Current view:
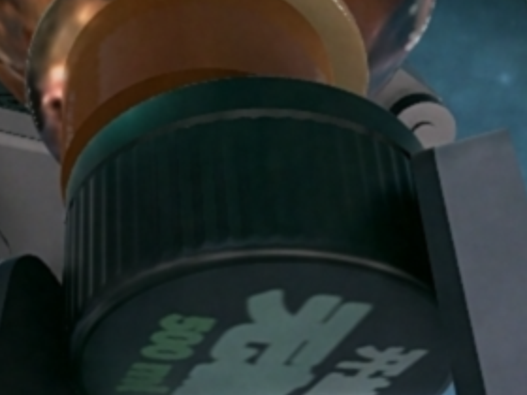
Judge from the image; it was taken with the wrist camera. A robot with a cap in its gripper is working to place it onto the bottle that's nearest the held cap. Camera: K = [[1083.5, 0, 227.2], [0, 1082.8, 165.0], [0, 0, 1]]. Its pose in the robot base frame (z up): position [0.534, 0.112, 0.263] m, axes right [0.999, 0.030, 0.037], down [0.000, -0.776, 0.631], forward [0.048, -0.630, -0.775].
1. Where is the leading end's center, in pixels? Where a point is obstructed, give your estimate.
(251, 205)
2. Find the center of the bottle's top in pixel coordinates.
(206, 189)
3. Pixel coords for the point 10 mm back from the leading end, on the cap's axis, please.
(256, 305)
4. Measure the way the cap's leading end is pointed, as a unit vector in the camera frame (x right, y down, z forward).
[-0.03, -0.75, 0.66]
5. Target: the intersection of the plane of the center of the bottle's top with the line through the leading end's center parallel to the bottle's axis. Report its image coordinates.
(249, 182)
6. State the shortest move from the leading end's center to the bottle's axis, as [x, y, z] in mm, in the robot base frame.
[-3.7, -0.8, 0.0]
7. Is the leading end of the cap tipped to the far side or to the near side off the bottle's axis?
Near side
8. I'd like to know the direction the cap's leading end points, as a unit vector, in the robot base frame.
[0.00, 0.17, -0.99]
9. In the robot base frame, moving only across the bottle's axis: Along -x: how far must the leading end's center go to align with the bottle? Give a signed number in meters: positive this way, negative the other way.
+0.0037
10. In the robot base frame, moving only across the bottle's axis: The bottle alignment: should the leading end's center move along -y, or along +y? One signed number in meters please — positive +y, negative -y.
-0.0008
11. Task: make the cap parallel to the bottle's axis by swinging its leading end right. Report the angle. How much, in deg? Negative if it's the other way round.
-1
